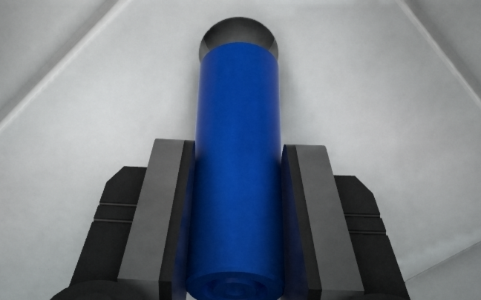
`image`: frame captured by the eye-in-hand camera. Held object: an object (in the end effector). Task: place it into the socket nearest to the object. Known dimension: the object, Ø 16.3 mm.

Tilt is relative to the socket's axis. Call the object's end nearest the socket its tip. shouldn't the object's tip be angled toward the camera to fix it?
no
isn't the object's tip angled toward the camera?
yes
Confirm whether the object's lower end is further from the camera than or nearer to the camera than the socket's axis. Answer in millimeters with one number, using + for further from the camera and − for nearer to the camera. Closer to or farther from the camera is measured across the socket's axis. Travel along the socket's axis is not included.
0.5
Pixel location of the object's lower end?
[239, 69]
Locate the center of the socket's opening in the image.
[238, 55]
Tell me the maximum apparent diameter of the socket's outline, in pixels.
79
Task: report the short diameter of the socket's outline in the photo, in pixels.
73
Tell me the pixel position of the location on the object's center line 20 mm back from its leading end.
[237, 147]
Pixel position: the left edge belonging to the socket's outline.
[198, 55]
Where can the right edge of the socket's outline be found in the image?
[278, 56]
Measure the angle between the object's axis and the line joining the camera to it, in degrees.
46
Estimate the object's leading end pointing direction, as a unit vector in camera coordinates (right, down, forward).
[0.05, -0.83, 0.55]
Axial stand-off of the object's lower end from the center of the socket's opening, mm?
5.7 mm
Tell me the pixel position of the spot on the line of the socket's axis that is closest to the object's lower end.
[238, 67]
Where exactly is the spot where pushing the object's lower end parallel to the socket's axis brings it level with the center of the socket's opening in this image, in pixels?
[239, 58]
